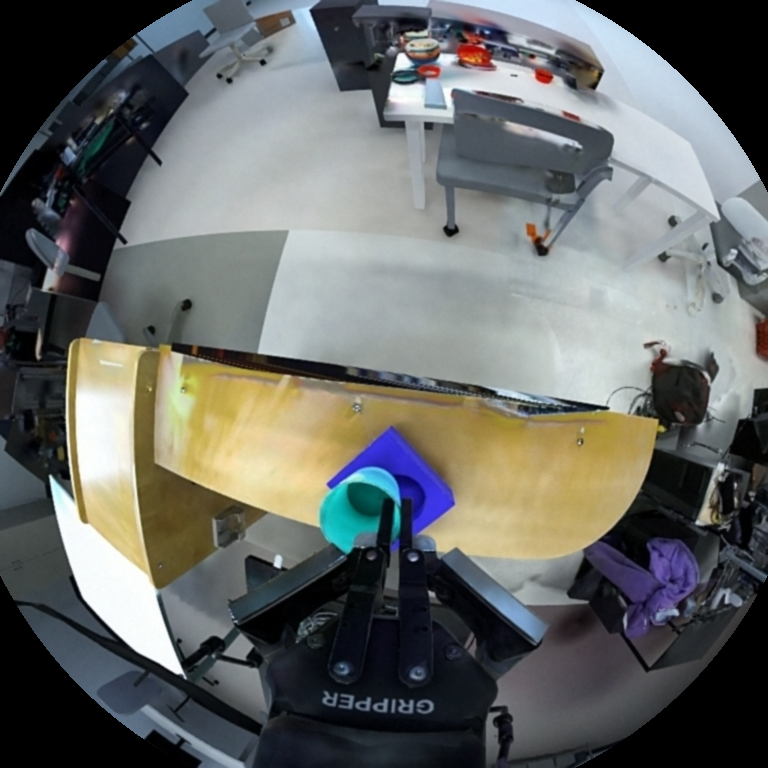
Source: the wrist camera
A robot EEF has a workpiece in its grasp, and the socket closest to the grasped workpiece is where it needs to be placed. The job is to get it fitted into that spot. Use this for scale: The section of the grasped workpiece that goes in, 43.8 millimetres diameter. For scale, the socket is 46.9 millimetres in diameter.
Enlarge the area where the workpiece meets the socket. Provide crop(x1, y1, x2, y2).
crop(290, 430, 450, 590)
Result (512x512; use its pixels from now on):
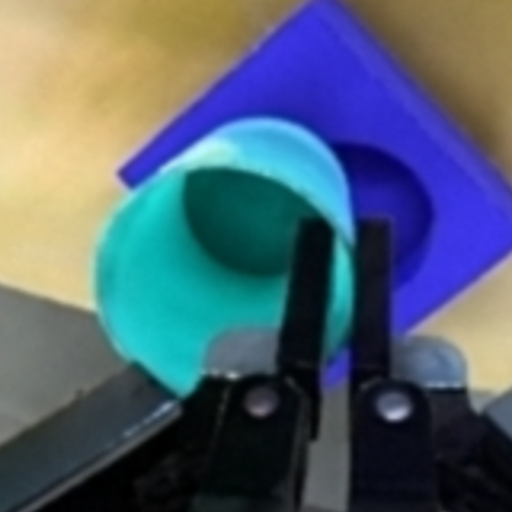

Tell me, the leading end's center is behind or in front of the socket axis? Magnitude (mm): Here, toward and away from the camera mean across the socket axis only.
in front, 5.4 mm

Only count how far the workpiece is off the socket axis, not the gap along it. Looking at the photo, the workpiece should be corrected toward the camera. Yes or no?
No

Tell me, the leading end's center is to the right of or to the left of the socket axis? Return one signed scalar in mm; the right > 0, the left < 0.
-21.7

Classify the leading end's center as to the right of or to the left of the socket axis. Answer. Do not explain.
left

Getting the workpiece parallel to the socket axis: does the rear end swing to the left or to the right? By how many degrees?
0°

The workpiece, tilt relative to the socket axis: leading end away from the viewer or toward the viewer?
away

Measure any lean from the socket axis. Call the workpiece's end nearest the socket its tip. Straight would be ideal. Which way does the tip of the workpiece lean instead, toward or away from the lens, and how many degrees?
Away from the lens, 7°
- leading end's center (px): (263, 199)
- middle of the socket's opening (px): (345, 225)
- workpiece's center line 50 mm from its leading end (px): (228, 259)
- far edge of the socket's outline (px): (315, 297)
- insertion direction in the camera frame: [0.15, 0.01, 0.99]
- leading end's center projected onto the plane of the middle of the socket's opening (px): (274, 178)
